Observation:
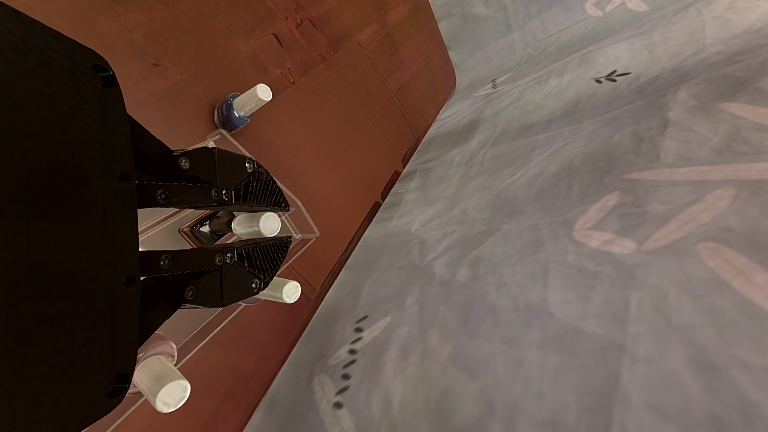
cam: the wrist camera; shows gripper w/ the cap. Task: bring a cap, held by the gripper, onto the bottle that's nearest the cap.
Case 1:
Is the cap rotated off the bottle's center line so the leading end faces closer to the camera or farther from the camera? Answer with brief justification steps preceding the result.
If it were straight, the cap would be seen about 24° from end-on
It's seen about 29° from end-on
Its back end leans 29 - 24 = 5° farther from the camera, so its leading end points closer to the camera
Answer: Closer
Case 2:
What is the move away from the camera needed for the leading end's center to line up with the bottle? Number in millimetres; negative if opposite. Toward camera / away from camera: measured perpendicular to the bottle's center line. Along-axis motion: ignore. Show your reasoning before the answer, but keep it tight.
Leading end at (243, 226), bottle at (234, 224)
Gap along the axis ≈ 22.8 mm
Pushed straight on, it lands at (229, 227)
Its miss has a component of 5.0 px closer to the camera
Scale that way ≈ 1.44 px/mm
Offset = 5.0 / 1.44 = 3.5 mm
Answer: 3.5
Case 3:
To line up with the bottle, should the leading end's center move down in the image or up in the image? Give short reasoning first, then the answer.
Leading end at (243, 226), bottle at (234, 224)
Gap along the axis ≈ 22.8 mm
Pushed straight on, it lands at (229, 227)
Its miss has a component of 2.6 px down in the image
Scale that way ≈ 1.37 px/mm
Offset = 2.6 / 1.37 = 1.9 mm
Answer: Up
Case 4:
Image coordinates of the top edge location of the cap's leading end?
(242, 214)
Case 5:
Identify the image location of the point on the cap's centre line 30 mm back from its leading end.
(270, 224)
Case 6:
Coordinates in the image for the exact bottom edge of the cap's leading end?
(245, 238)
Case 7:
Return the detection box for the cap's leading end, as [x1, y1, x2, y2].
[231, 214, 255, 238]
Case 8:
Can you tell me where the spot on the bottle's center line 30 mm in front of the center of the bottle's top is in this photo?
(253, 222)
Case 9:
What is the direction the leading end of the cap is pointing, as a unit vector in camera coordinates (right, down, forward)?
[-0.83, 0.06, 0.56]
